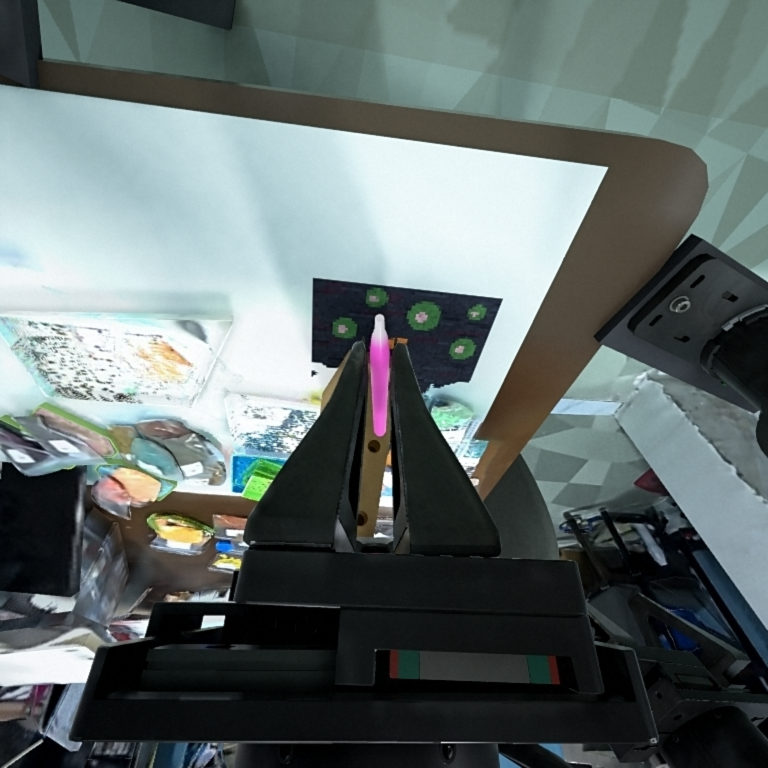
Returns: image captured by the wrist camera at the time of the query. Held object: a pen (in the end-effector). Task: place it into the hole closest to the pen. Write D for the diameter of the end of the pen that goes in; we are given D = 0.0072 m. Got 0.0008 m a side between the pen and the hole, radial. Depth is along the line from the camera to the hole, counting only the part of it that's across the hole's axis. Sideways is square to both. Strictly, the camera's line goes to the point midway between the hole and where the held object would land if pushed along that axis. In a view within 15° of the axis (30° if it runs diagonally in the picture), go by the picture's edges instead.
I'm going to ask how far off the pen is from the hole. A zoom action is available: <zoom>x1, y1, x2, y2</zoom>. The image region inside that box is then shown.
<zoom>340, 400, 440, 500</zoom>
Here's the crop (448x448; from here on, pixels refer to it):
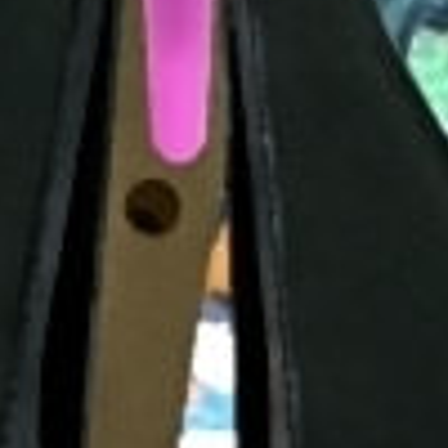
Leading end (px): (178, 141)
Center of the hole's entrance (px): (152, 207)
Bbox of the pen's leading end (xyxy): [155, 118, 202, 164]
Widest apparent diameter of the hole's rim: 59 px
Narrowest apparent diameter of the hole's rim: 56 px
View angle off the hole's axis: 18.4°
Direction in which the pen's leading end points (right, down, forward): [-0.01, 0.41, 0.91]
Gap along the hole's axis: 24.0 mm
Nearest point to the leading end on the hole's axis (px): (180, 158)
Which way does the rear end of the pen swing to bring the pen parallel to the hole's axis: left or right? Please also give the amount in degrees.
8.0° right
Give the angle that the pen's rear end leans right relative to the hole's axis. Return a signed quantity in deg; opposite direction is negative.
-8.0
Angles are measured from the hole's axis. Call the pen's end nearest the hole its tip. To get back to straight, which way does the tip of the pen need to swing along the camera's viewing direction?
Toward the camera
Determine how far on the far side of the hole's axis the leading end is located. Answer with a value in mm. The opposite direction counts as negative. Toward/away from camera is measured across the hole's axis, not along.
2.0
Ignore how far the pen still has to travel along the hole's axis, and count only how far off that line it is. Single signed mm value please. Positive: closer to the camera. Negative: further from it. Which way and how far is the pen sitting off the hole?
-2.0
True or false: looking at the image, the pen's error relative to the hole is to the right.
False
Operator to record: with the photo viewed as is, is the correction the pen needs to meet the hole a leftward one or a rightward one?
Rightward
